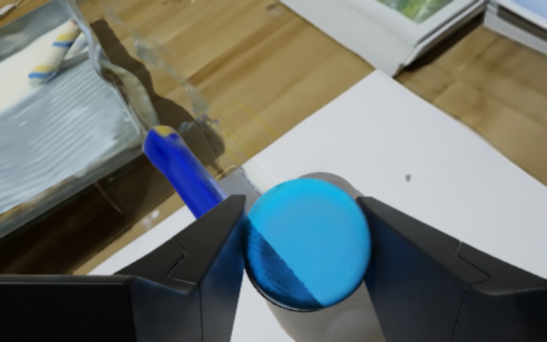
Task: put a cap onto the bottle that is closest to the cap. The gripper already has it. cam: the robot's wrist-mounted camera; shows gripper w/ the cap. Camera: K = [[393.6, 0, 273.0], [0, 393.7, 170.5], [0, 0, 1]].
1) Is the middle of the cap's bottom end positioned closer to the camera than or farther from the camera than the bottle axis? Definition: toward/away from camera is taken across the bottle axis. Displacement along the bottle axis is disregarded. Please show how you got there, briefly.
Lower end at [300, 249], bottle at [317, 207]
Gap along the axis ≈ 8.2 mm
Pushed straight on, it lands at [305, 259]
Its miss has a component of 45.9 px closer to the camera
Scale that way ≈ 3.14 px/mm
Offset = 45.9 / 3.14 = 14.6 mm
Answer: closer
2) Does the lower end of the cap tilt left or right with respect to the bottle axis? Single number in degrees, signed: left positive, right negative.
11
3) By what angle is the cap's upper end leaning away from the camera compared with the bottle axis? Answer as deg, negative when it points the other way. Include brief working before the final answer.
Lower end at [300, 249]
10 mm back along its center line: [305, 243]
If it were straight, that would be at [295, 235]
The difference has a component of 10.1 px closer to the camera
At about 3.79 px/mm, that's 10.1 / 3.79 = 2.7 mm
Its upper end leans asin(2.7 / 10) = 16° that way, so its lower end points farther from the camera
Answer: -16
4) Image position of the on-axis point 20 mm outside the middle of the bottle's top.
[309, 174]
